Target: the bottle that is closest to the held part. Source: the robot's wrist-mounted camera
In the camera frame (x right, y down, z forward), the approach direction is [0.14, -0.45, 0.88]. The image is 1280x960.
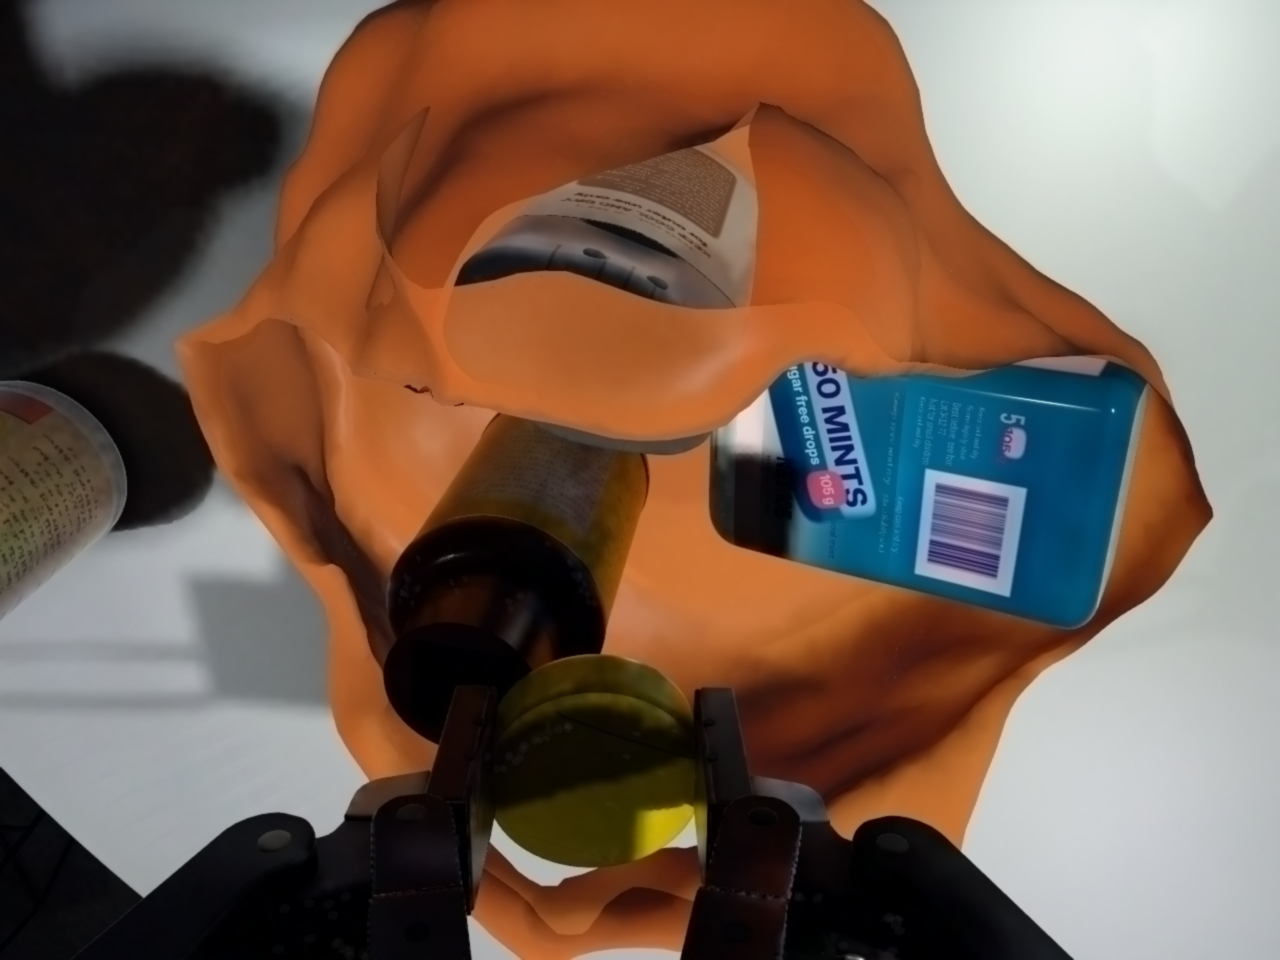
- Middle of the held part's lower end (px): [593, 737]
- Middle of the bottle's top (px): [461, 689]
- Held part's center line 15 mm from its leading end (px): [594, 792]
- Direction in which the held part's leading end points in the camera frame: [-0.05, -0.46, 0.89]
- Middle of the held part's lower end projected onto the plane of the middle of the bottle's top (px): [600, 714]
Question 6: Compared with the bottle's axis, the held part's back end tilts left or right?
Right
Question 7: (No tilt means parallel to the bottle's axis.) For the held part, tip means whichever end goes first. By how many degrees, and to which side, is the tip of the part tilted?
11° to the left
